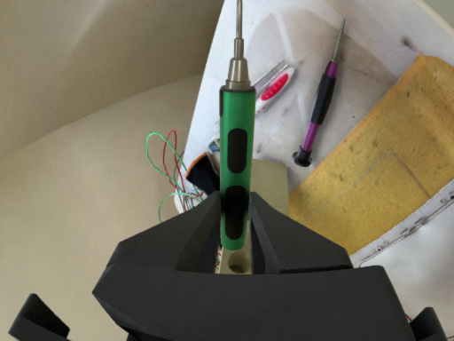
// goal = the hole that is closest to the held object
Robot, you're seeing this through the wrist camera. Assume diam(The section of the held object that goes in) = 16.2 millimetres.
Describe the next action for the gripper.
Tilt the held object's rear end 9 degrees right and 13 degrees to the near side, pivoting on its leading end. Shift the held object 9.0 mm right. Then slide it straight in.

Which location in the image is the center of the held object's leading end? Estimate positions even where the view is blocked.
(233, 242)

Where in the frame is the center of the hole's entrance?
(239, 262)

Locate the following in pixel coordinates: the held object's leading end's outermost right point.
(245, 244)

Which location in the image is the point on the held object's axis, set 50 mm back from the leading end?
(235, 177)

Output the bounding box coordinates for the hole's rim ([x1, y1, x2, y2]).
[227, 251, 251, 273]

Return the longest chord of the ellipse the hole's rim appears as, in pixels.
25 px

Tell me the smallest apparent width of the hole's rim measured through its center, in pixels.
22 px

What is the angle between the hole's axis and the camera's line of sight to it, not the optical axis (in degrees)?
23 degrees

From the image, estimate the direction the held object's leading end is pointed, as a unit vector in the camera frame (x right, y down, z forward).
[-0.01, 0.86, 0.52]

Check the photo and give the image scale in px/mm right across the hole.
1.3

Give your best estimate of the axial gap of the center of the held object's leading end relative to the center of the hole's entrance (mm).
29.7 mm

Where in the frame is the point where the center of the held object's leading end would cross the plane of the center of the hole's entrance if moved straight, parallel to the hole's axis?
(228, 259)

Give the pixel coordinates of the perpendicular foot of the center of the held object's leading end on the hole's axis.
(246, 245)
